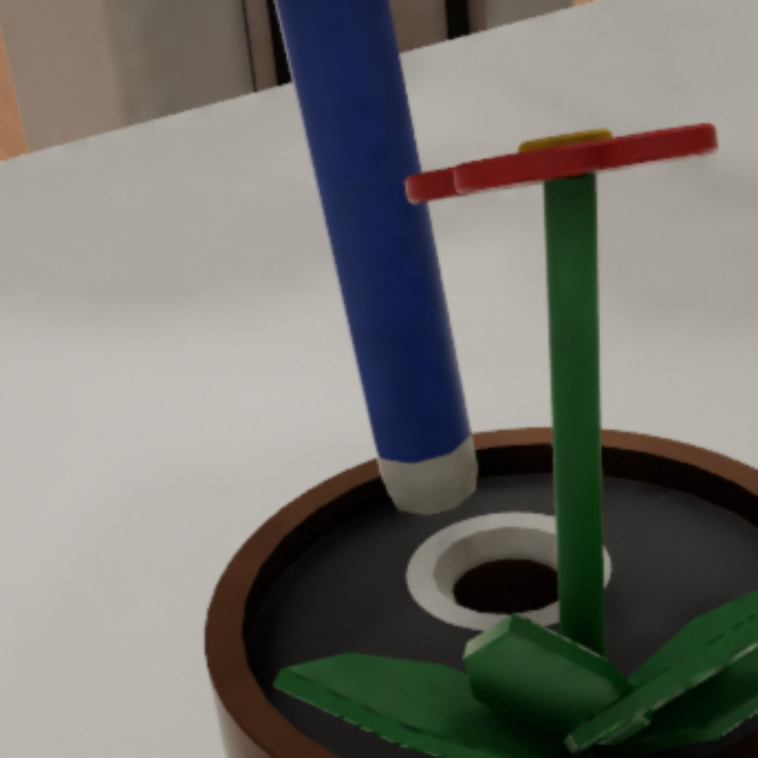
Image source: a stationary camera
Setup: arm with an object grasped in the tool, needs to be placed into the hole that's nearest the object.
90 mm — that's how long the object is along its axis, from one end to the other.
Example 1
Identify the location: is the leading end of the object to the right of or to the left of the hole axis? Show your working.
Leading end at x=434, y=494, hole at x=508, y=569
Gap along the axis ≈ 6.2 mm
Pushed straight in, it lands at x=438, y=541
Its miss has a component of 68.0 px to the left
Scale that way ≈ 9.19 px/mm
Offset = 68.0 / 9.19 = 7.4 mm
Final answer: Left
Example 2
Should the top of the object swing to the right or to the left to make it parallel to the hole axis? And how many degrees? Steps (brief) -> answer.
Leading end at x=434, y=494
50 mm back along its center line: x=337, y=32
If it were straight, that would be at x=394, y=35
The difference has a component of 57.2 px to the left
At about 10.84 px/mm, that's 57.2 / 10.84 = 5.3 mm
Its top leans asin(5.3 / 50) = 6° that way, so its leading end points to the right
Final answer: Right, 6°
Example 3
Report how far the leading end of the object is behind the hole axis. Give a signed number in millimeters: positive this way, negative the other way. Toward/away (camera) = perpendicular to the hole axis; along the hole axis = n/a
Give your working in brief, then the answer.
Leading end at x=434, y=494, hole at x=508, y=569
Gap along the axis ≈ 6.2 mm
Pushed straight in, it lands at x=438, y=541
Its miss has a component of 32.8 px away from the viewer
Scale that way ≈ 5.25 px/mm
Offset = 32.8 / 5.25 = 6.2 mm
Final answer: +6.2
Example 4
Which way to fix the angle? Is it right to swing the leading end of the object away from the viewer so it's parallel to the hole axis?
Yes
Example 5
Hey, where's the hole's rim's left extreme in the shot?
x=438, y=574
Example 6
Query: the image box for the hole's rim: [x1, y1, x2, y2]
[438, 530, 578, 611]
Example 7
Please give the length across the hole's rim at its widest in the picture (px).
141 px
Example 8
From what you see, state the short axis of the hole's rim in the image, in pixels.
81 px
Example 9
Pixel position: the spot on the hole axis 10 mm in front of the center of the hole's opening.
x=503, y=491
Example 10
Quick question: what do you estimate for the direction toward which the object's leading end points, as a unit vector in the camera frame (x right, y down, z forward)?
[0.19, 0.81, 0.55]
